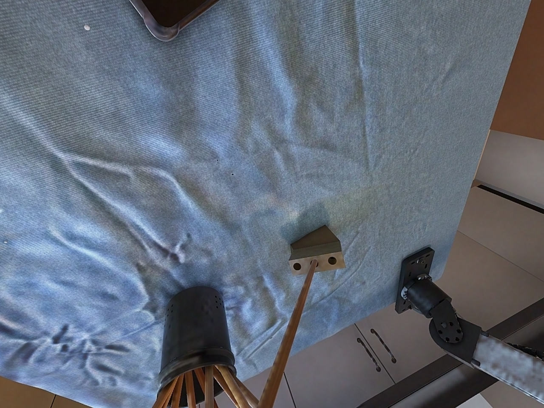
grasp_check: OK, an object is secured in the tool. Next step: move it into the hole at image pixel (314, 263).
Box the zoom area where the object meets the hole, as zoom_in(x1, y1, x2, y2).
zoom_in(270, 200, 370, 300)
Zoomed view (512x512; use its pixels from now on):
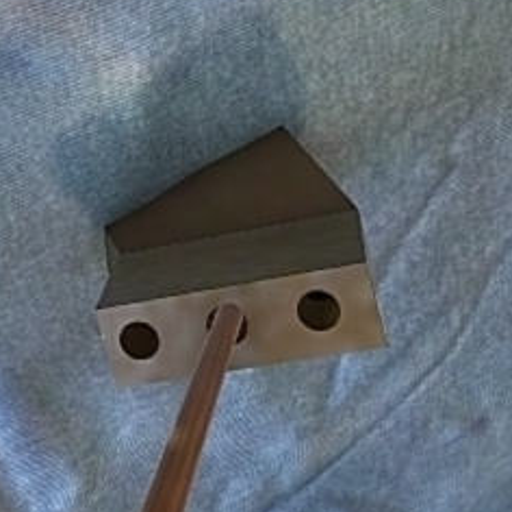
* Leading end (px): [230, 311]
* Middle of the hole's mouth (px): [227, 326]
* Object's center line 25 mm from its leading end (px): [210, 371]
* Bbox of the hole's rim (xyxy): [206, 306, 248, 346]
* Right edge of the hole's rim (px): [248, 330]
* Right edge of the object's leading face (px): [243, 315]
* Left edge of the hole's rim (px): [206, 321]
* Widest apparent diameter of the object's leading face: 27 px
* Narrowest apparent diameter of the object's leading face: 23 px
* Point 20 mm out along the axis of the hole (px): [220, 362]
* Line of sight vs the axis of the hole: 23°
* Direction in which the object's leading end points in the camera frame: [0.34, -0.25, 0.91]
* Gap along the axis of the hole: 12 mm
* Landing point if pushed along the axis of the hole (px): [234, 292]

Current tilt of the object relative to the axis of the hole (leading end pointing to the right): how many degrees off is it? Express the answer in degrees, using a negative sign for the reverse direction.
5

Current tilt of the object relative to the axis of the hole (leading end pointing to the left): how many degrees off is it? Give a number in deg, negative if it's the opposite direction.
-5

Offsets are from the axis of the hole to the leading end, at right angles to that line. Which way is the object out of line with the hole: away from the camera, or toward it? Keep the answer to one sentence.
It is out of line toward the camera.

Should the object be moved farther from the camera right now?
Yes

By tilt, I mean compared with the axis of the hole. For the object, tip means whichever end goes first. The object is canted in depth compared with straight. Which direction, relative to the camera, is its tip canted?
Toward the camera

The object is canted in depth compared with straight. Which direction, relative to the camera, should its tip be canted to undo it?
Away from the camera
